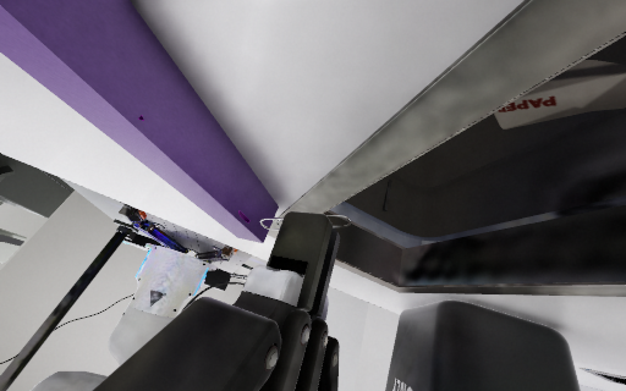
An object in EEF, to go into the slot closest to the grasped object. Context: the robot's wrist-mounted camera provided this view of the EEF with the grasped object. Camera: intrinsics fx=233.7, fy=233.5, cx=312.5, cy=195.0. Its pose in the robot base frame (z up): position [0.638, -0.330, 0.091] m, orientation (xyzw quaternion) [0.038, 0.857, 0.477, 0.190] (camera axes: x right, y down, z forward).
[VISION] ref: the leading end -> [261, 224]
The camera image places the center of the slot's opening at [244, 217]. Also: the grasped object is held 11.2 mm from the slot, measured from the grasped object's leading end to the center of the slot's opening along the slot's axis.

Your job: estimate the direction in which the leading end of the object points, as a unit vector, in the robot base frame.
[0.98, 0.09, 0.15]
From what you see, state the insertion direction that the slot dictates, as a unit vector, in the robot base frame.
[1.00, 0.00, 0.00]
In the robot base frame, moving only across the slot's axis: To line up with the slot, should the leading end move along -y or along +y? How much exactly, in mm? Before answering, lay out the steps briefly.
Move down in the image ≈ -2.0 mm, along [0.00, 0.36, 0.93]
Move farther from the camera ≈ -0.1 mm, along [0.00, 0.93, -0.36]
y: -2.0 × 0.36 + -0.1 × 0.93 = -0.8 mm
So: 0.8 mm -y
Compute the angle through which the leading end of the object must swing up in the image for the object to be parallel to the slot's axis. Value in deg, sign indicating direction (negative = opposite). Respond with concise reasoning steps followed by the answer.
Leading end at [261, 224]
30 mm back along its center line: [315, 223]
If it were straight, that would be at [315, 234]
The difference has a component of 11.2 px up in the image
At about 2.15 px/mm, that's 11.2 / 2.15 = 5.2 mm
Its tail end leans asin(5.2 / 30) = 10° that way, so its leading end points down in the image
So: 10
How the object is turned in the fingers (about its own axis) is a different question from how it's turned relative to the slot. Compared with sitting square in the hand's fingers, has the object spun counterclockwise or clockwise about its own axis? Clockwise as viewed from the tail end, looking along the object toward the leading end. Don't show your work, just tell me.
Clockwise
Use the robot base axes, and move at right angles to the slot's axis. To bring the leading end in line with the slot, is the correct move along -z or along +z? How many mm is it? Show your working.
Move down in the image ≈ -2.0 mm, along [0.00, 0.36, 0.93]
Move farther from the camera ≈ -0.1 mm, along [0.00, 0.93, -0.36]
z: -2.0 × 0.93 + -0.1 × -0.36 = -1.8 mm
So: 1.8 mm -z
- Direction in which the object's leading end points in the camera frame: [-0.93, 0.06, 0.35]
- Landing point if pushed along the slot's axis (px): [243, 221]
